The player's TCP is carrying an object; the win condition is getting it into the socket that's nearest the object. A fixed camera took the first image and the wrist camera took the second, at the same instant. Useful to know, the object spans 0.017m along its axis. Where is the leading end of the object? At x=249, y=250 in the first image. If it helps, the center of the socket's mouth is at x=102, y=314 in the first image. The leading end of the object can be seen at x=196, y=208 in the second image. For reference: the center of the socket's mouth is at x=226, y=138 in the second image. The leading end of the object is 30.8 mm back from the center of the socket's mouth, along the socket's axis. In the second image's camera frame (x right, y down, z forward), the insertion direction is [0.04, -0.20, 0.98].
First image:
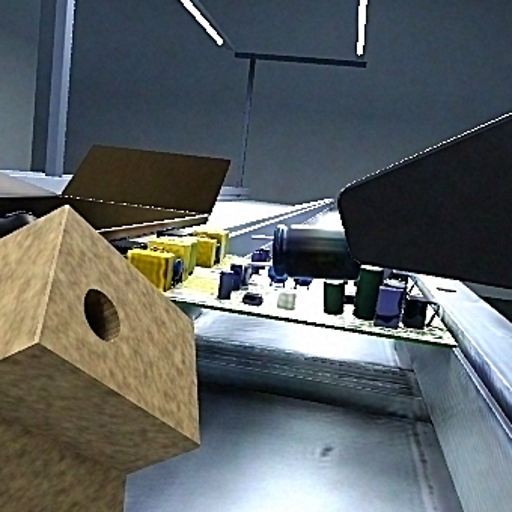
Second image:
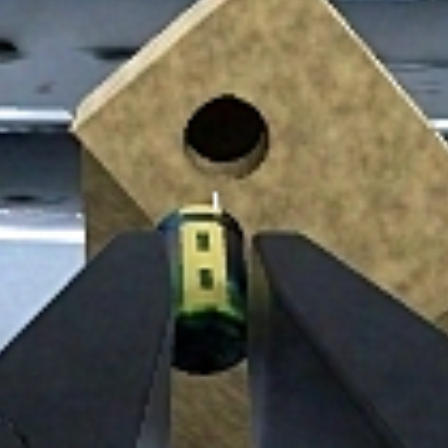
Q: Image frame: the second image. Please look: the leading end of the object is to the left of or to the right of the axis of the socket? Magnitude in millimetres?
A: 4.0 mm left
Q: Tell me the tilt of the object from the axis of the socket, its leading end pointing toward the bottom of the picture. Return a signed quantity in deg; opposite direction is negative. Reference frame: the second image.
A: -26
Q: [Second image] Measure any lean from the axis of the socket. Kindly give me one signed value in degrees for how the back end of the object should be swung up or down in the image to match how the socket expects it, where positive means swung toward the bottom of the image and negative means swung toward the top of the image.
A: -26°
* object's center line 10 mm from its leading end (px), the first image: x=312, y=252
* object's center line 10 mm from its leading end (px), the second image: x=201, y=282
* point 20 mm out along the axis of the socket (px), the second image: x=234, y=179
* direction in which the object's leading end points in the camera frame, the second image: [0.01, -0.61, 0.79]
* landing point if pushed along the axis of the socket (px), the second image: x=192, y=140
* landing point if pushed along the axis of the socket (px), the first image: x=91, y=322
